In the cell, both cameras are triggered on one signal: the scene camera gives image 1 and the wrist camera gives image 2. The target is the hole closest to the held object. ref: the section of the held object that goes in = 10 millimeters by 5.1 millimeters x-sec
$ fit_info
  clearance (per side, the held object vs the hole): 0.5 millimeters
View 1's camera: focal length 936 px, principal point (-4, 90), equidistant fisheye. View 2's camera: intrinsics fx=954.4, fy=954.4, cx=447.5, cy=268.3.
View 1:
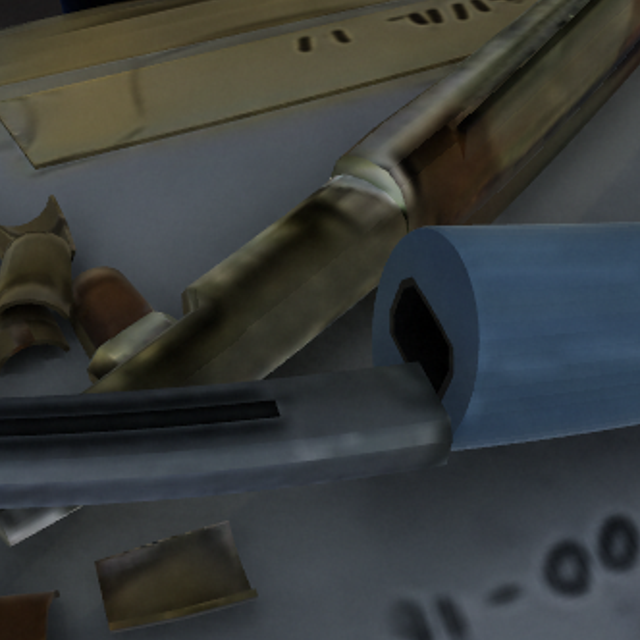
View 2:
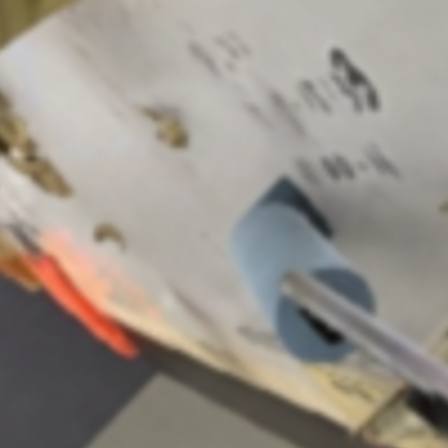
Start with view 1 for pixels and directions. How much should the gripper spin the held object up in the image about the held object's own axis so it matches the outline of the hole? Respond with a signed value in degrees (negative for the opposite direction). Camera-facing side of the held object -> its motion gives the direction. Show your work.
Across its leading end, its midline runs from (423, 435) to (434, 388)
Matched to the hole, that would run from (422, 433) to (435, 391)
So it's rolled about 8° up in the image
=> -8
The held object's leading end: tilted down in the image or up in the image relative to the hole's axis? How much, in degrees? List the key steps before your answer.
Leading end at (428, 412)
30 mm back along its center line: (60, 449)
If it were straight, that would be at (63, 427)
The difference has a component of 25.2 px down in the image
At about 12.97 px/mm, that's 25.2 / 12.97 = 1.9 mm
Its tail end leans asin(1.9 / 30) = 4° that way, so its leading end points up in the image
=> 4° up
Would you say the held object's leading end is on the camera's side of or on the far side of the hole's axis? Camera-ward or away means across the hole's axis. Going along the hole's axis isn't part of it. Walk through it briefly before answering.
View 1: leading end at (428, 412), hole at (420, 340)
View 2: leading end at (302, 290), hole at (326, 316)
Let g be the gap along the axis, d the offset away from view 1's camera, and s the offset downward in view 1
s ≈ 6.3 mm
In view 1 it looks -0.7 mm out along the axis: 0.87 g + 0.49 d - 0.02 s = -0.7
In view 2 it looks -0.6 mm across the axis (right is positive): 0.76 d + 0.65 s = -0.6
Solving: g = 2.8 mm, d = -6.2 mm
=> camera's side
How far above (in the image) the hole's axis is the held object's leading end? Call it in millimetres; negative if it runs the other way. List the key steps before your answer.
Leading end at (428, 412), hole at (420, 340)
Gap along the axis ≈ 2.7 mm
Pushed straight in, it lands at (456, 410)
Its miss has a component of 72.7 px down in the image
Scale that way ≈ 11.59 px/mm
Offset = 72.7 / 11.59 = 6.3 mm
=> -6.3
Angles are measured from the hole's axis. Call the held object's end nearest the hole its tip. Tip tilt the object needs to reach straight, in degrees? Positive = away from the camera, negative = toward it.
+8°
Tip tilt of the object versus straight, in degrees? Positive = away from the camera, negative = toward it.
-8°
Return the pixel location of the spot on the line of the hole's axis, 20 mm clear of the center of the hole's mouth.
(207, 347)
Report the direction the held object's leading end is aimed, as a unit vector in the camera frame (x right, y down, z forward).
[1.00, -0.06, -0.06]
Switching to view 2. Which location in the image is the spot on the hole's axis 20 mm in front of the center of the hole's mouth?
(356, 356)
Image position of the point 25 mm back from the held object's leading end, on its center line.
(360, 329)
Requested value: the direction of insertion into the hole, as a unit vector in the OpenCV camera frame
[-0.37, -0.30, 0.88]
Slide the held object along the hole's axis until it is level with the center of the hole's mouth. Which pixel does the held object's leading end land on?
(299, 285)
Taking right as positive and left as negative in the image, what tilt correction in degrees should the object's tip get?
8°
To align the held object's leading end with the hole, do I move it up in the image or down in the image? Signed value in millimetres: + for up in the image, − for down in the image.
-7.1
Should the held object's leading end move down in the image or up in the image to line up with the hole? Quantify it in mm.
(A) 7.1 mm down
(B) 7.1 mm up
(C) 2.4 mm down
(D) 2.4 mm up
A
